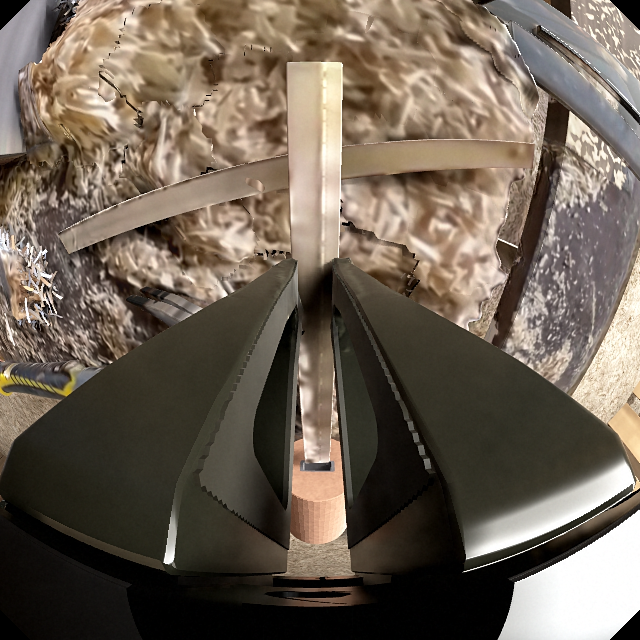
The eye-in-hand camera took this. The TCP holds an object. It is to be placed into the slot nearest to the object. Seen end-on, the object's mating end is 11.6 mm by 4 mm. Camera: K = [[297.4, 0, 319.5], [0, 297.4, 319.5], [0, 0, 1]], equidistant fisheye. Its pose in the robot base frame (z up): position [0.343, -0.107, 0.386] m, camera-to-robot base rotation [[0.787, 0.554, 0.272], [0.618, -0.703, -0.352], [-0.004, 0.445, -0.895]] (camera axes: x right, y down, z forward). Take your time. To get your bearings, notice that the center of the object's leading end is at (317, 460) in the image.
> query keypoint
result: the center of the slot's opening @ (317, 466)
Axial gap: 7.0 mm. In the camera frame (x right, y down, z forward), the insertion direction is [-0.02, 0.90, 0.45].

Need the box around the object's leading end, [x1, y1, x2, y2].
[304, 456, 329, 463]

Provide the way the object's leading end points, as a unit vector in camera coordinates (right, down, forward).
[0.00, 0.90, 0.44]

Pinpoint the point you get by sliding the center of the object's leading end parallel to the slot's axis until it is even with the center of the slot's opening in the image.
(317, 469)

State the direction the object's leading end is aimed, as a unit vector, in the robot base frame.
[0.62, -0.78, 0.01]

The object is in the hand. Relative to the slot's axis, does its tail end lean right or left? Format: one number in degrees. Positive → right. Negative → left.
-1

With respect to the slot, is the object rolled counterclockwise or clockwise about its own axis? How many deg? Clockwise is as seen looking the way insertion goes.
counterclockwise, 1°

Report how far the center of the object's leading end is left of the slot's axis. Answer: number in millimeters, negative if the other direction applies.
0.1

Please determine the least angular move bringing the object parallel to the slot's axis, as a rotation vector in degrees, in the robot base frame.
[0, 0, -1]

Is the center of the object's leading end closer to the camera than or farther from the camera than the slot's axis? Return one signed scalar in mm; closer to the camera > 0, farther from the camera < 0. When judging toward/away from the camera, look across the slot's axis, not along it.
1.7
